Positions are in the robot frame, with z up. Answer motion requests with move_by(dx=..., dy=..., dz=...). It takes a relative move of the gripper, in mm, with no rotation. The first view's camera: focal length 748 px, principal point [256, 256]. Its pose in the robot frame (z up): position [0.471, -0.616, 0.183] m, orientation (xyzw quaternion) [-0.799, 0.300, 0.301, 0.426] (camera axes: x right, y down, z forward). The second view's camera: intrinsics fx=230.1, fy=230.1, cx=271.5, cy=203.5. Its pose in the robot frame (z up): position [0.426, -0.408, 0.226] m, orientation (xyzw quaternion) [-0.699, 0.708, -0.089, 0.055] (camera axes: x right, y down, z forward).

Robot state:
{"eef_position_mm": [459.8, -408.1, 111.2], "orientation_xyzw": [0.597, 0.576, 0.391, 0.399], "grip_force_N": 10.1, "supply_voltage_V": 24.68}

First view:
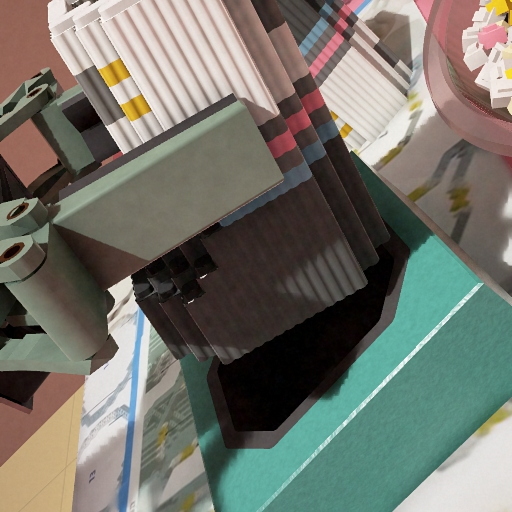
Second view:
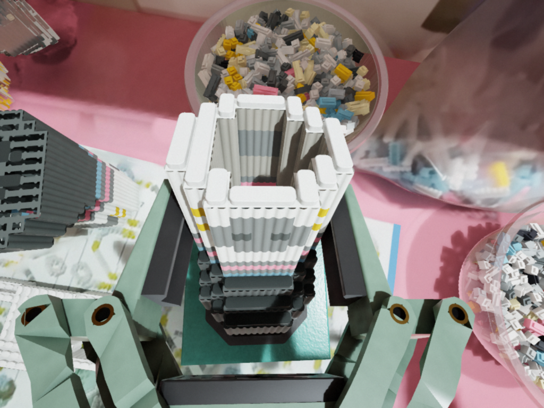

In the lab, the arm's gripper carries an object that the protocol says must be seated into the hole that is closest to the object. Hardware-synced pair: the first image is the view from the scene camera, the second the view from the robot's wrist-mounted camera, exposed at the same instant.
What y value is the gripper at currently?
-408.1 mm

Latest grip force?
10.1 N

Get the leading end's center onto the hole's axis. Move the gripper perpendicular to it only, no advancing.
move_by(dx=-8.9, dy=0.7, dz=0.0)
